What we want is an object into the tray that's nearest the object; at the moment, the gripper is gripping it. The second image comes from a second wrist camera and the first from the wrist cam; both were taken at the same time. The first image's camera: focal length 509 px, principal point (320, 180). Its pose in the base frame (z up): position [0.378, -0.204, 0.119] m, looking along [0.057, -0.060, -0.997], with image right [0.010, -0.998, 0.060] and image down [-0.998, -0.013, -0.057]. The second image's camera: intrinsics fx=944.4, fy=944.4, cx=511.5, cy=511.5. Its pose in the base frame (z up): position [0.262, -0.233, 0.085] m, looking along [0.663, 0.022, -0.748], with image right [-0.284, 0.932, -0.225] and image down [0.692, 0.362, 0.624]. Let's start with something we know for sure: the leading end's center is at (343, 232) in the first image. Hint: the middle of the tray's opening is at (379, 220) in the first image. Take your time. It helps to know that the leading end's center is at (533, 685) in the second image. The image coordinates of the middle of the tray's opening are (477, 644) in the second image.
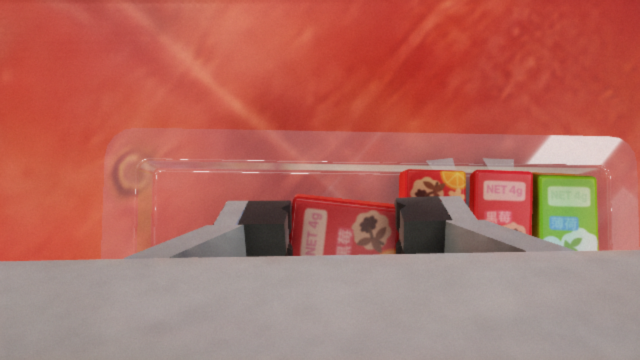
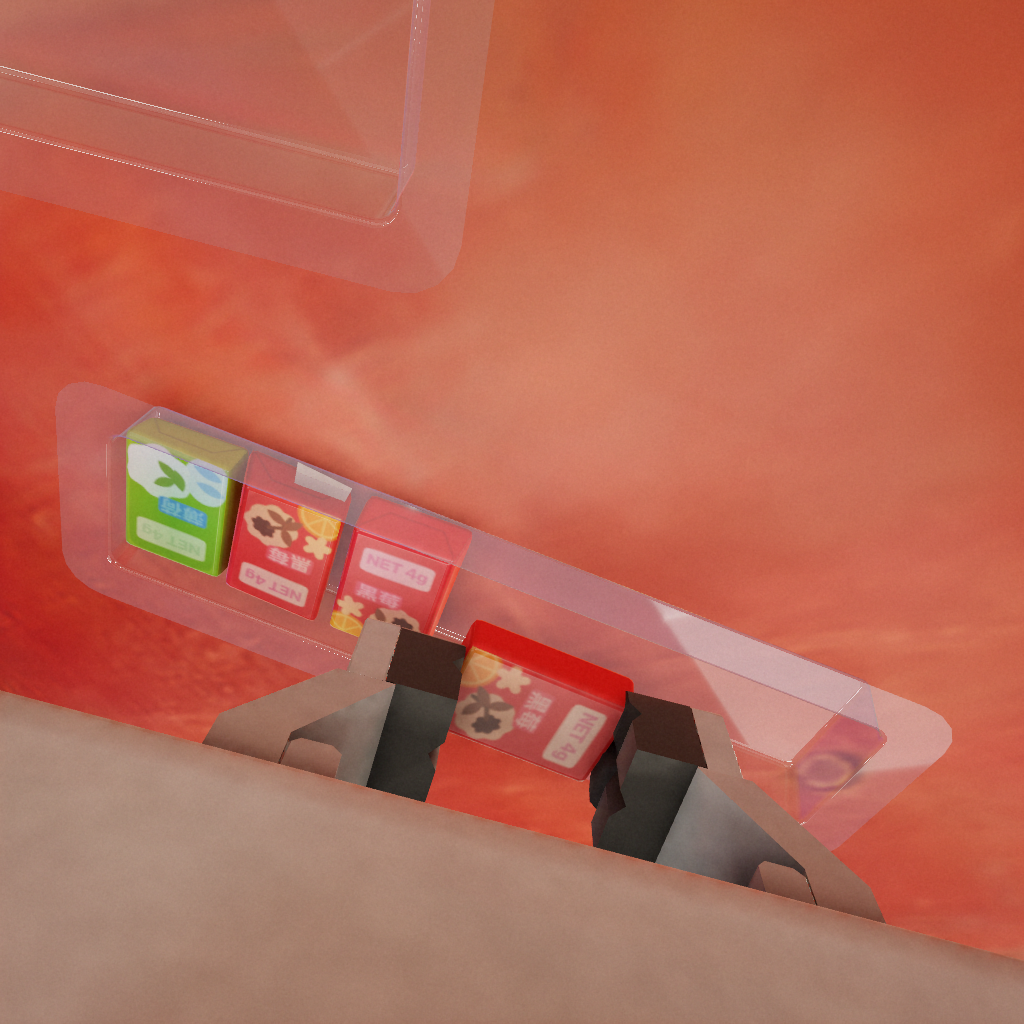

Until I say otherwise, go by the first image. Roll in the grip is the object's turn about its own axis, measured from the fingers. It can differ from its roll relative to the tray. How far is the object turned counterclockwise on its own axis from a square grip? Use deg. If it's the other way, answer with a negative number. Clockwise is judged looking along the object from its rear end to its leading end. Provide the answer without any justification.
-7

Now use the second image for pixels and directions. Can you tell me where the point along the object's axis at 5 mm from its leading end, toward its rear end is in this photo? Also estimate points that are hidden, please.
(531, 708)

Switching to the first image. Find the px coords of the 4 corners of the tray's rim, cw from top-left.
(138, 160), (608, 167), (610, 277), (134, 276)

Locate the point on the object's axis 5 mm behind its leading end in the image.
(344, 237)

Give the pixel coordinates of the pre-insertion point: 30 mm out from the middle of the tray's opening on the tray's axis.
(406, 223)

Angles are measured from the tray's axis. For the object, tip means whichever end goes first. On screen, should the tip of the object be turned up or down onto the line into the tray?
down

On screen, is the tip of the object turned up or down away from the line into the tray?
up

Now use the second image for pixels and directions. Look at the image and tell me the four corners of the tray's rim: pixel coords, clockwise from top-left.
(108, 432), (890, 735), (795, 827), (107, 564)

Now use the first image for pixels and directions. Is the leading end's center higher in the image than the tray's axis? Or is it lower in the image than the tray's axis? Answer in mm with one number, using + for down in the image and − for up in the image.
+2.7

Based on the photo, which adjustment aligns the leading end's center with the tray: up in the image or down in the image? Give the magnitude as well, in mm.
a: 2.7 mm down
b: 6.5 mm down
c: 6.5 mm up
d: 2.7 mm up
d

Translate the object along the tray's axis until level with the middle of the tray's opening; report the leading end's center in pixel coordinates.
(341, 231)

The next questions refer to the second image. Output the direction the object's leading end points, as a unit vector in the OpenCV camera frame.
[0.08, -0.51, 0.86]

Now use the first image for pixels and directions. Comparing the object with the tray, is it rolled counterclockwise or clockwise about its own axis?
Clockwise

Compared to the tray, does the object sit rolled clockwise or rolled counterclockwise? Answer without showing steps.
Clockwise

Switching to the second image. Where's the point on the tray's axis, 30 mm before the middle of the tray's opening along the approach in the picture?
(419, 811)

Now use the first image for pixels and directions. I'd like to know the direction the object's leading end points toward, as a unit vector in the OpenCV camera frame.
[0.03, -0.13, 0.99]

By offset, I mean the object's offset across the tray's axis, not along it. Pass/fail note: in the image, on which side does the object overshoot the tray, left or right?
Left

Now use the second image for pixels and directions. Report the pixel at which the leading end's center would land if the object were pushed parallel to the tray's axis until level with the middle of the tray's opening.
(541, 656)
